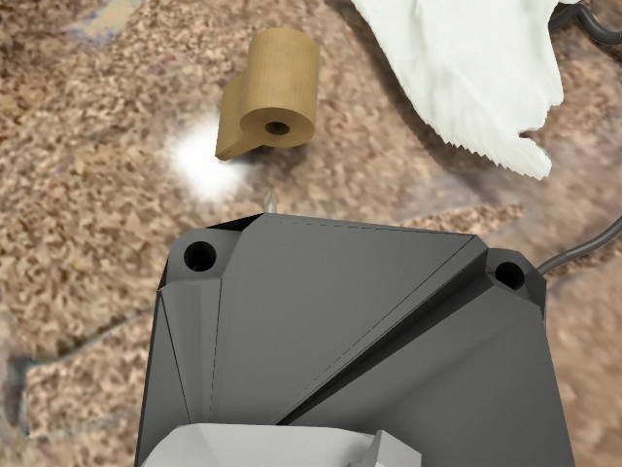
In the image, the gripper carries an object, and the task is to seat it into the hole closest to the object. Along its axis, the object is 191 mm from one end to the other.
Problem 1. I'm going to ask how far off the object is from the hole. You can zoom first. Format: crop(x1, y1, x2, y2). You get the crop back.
crop(200, 90, 360, 250)
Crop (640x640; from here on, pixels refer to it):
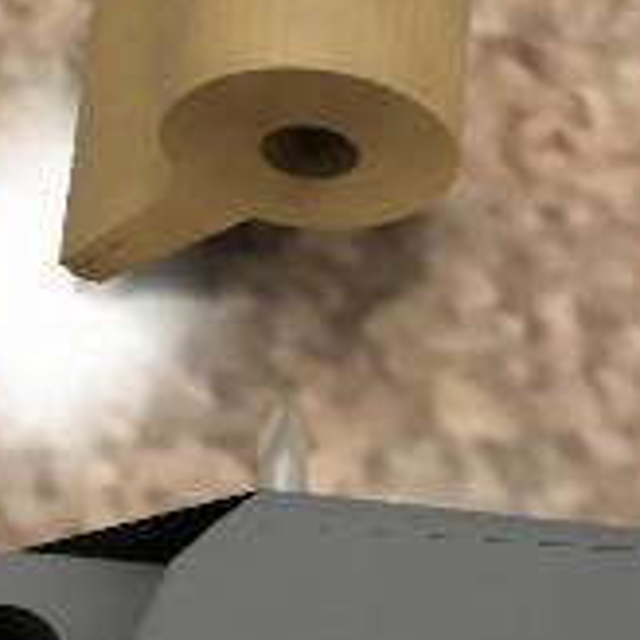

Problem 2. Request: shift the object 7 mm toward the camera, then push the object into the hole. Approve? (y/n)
No. Tilt the object's rear end 3 deg left and 17 deg away from the camera, pivoting on its leading end. Then make that move, and guide it straight in.
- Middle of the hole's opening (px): (309, 153)
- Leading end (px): (284, 405)
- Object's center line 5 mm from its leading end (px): (283, 442)
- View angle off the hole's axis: 59 deg
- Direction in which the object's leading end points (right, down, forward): [-0.03, -0.79, 0.61]
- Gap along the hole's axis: 25 mm
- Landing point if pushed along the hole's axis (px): (304, 189)
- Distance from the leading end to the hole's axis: 7 mm
